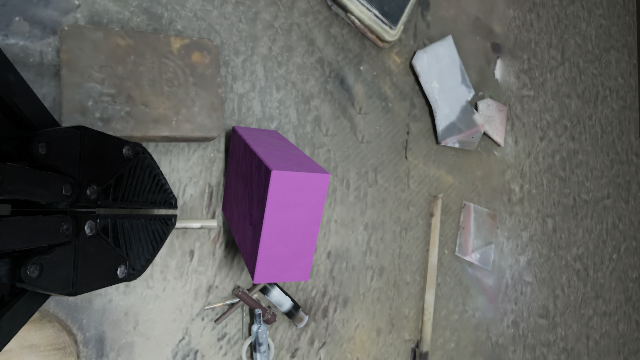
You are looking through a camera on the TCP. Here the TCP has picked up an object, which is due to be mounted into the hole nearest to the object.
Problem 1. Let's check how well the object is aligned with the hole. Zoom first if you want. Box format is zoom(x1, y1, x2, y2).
zoom(160, 170, 290, 300)
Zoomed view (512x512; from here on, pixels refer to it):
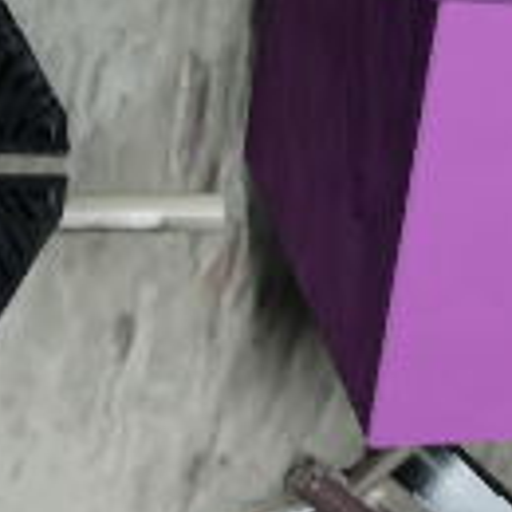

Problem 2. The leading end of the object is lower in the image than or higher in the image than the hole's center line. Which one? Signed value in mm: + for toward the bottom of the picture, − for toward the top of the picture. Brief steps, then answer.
Leading end at x=223, y=212, hole at x=358, y=195
Gap along the axis ≈ 16.6 mm
Pushed straight in, it lands at x=357, y=214
Its miss has a component of 18.9 px toward the bottom of the picture
Scale that way ≈ 7.99 px/mm
Offset = 18.9 / 7.99 = 2.4 mm
Answer: 2.4

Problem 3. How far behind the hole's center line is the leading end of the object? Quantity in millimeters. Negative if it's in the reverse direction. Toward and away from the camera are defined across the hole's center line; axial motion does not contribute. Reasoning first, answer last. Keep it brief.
Leading end at x=223, y=212, hole at x=358, y=195
Gap along the axis ≈ 16.6 mm
Pushed straight in, it lands at x=357, y=214
Its miss has a component of 0.2 px toward the viewer
Scale that way ≈ 2.17 px/mm
Offset = 0.2 / 2.17 = 0.1 mm
Answer: -0.1

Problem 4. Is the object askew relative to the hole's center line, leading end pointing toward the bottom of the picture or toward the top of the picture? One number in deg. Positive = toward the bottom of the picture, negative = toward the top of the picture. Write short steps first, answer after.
Leading end at x=223, y=212
10 mm back along its center line: x=137, y=213
If it were straight, that would be at x=138, y=211
The difference has a component of 1.7 px toward the bottom of the picture
At about 8.44 px/mm, that's 1.7 / 8.44 = 0.2 mm
Its tail end leans asin(0.2 / 10) = 1° that way, so its leading end points toward the top of the picture
Answer: -1

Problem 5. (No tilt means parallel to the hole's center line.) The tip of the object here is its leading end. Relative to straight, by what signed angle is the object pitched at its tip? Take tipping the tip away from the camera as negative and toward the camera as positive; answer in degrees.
+11°

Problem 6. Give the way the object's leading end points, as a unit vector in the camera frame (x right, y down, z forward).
[0.97, 0.02, 0.24]

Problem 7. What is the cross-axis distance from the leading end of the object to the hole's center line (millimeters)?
2.4 mm
